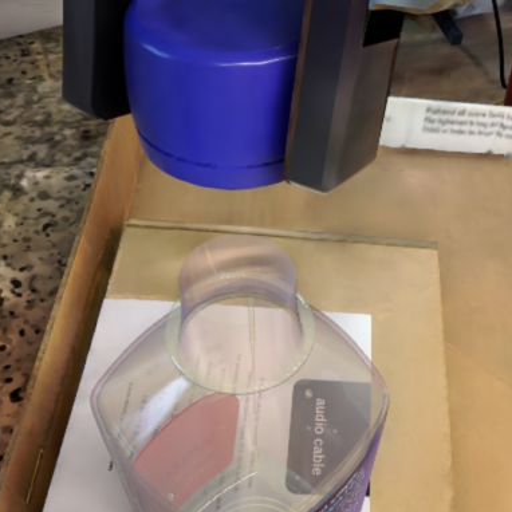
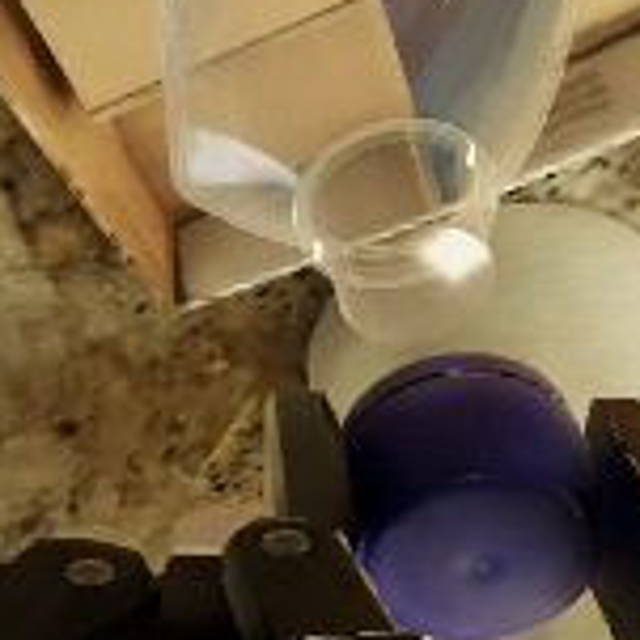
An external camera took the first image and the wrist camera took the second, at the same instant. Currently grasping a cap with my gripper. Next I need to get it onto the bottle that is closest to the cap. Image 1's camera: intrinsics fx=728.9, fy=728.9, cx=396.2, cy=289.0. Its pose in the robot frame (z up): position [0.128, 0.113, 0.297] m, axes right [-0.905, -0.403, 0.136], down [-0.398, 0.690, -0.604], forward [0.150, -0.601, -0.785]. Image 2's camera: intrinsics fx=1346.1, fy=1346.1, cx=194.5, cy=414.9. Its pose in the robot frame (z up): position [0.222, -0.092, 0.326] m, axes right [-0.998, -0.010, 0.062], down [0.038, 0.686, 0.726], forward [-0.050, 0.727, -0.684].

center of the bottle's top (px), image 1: (238, 276)
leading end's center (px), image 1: (234, 137)
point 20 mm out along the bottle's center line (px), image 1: (234, 206)
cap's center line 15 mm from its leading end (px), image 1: (229, 53)
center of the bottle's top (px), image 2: (416, 288)
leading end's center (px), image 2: (453, 441)
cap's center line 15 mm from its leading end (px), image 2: (470, 525)
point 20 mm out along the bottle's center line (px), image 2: (442, 386)
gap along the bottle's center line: 32.8 mm
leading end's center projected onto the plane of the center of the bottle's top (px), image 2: (409, 271)
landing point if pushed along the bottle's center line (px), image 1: (240, 262)
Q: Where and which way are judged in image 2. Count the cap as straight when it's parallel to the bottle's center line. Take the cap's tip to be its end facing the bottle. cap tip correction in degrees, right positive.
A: -2
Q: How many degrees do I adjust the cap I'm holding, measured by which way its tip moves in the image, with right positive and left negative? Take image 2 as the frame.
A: -2°
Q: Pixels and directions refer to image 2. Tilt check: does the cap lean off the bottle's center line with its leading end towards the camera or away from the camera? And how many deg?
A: 8° away
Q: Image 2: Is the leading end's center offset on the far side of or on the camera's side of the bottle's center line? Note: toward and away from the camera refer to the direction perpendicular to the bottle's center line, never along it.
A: camera's side
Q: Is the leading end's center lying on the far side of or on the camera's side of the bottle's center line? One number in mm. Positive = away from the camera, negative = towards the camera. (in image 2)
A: -3.5
